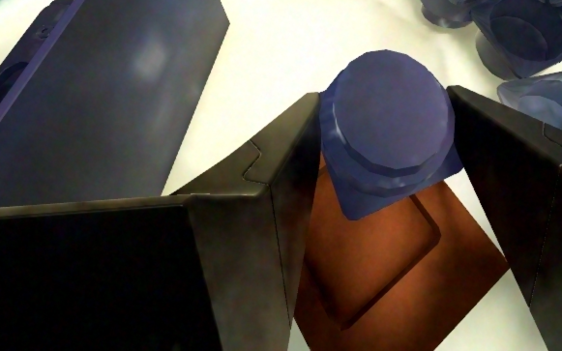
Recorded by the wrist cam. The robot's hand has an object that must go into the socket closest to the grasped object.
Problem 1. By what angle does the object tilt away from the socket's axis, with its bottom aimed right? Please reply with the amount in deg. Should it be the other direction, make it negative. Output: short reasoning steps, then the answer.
Bottom at (382, 132)
20 mm back along its center line: (387, 114)
If it were straight, that would be at (387, 114)
The difference has a component of 0.2 px right
At about 3.37 px/mm, that's 0.2 / 3.37 = 0.1 mm
Its rear end leans asin(0.1 / 20) = 0° that way
=> 0

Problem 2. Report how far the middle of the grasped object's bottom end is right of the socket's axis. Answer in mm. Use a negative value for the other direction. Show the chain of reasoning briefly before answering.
Bottom at (382, 132), socket at (356, 221)
Gap along the axis ≈ 14.9 mm
Pushed straight in, it lands at (379, 143)
Its miss has a component of 23.2 px right
Scale that way ≈ 2.74 px/mm
Offset = 23.2 / 2.74 = 8.5 mm
=> 8.5

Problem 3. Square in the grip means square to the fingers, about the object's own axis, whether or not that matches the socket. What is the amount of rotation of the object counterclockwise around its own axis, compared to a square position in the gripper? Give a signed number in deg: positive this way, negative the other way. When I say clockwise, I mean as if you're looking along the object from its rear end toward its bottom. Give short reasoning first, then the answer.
Across its bottom, its midline runs from (323, 157) to (436, 110)
Square in the fingers, that would run from (320, 136) to (443, 129)
So it's rolled about 19° counterclockwise
=> 19

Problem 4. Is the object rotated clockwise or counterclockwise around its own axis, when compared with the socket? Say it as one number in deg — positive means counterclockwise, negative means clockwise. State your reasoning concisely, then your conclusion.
Across its bottom, its midline runs from (323, 157) to (436, 110)
Matched to the socket, that would run from (330, 171) to (428, 98)
So it's rolled about 14° clockwise
=> -14

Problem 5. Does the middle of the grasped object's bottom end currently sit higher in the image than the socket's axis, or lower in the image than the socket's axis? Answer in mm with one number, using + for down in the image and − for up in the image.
-26.6

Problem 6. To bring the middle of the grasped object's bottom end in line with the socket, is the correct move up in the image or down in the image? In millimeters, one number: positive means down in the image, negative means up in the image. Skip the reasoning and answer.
26.6

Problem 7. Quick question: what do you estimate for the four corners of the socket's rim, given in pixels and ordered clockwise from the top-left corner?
(268, 206), (369, 132), (445, 236), (339, 337)

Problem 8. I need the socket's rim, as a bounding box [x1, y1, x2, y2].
[268, 132, 445, 337]

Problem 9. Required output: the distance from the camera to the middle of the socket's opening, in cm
13.2 cm
